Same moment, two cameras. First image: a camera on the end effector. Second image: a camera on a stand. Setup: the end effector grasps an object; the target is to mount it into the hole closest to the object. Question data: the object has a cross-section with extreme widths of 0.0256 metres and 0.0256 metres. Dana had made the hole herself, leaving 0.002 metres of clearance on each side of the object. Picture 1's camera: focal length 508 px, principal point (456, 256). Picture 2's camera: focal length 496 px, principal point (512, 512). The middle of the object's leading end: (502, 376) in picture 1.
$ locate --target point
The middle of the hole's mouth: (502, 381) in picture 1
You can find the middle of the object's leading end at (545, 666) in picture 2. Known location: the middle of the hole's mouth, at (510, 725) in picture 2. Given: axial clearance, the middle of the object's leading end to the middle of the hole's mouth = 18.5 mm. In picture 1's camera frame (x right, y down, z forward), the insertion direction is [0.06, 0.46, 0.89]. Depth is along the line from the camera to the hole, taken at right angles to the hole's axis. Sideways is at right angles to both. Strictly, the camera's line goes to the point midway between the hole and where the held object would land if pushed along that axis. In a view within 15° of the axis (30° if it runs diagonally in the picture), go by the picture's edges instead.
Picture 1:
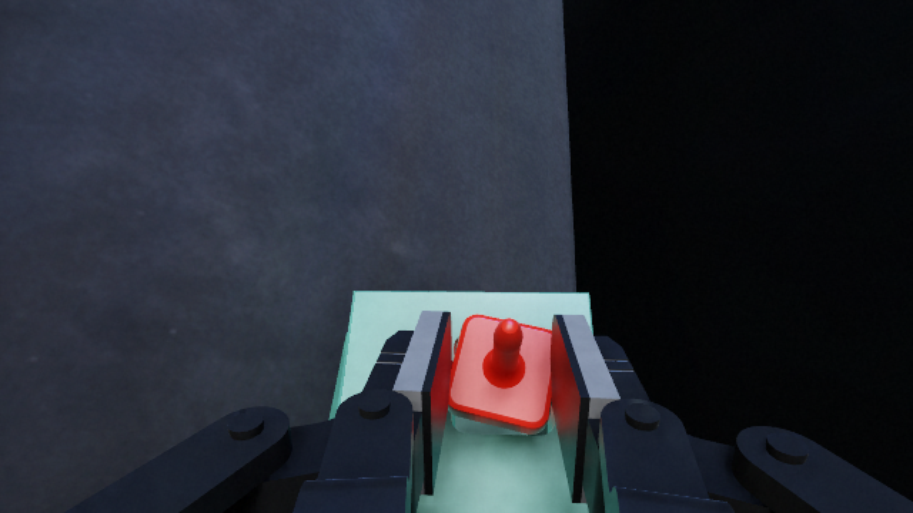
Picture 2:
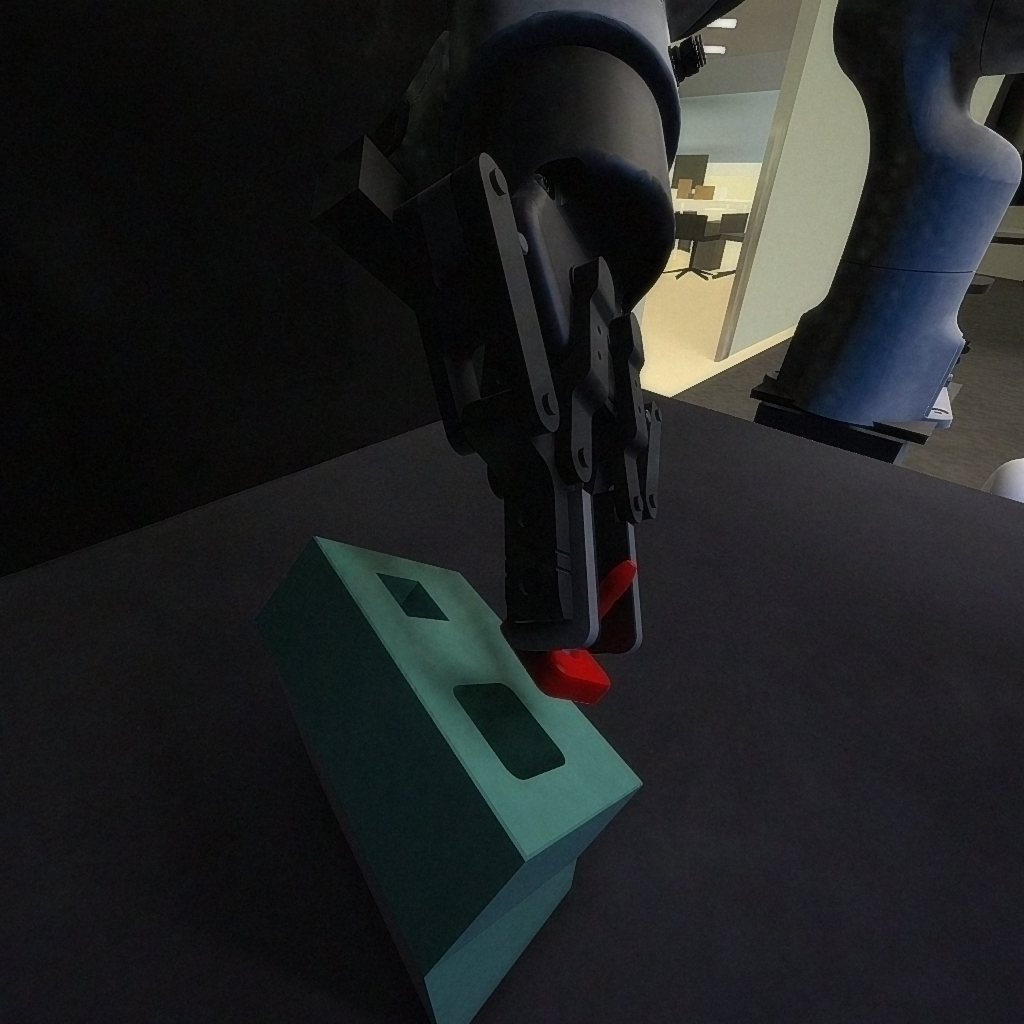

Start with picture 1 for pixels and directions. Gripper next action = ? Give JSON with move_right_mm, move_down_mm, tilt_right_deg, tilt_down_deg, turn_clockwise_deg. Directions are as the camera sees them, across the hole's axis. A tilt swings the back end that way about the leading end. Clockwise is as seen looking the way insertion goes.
{"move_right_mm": 0.6, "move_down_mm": -3.0, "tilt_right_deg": -1, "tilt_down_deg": 1, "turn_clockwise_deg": -12}
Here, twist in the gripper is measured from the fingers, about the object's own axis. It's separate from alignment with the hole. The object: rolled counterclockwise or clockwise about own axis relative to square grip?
Clockwise
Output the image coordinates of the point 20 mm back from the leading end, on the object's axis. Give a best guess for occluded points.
(506, 351)
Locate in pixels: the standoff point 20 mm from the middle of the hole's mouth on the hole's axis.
(504, 362)
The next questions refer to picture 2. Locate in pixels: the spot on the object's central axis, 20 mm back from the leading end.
(592, 610)
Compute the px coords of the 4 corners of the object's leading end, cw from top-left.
(493, 624), (548, 641), (598, 708), (542, 698)
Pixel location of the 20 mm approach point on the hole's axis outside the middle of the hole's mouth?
(555, 670)
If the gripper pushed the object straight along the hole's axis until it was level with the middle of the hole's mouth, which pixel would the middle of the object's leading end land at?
(504, 716)
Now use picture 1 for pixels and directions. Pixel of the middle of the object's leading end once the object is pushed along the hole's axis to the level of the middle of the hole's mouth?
(501, 392)
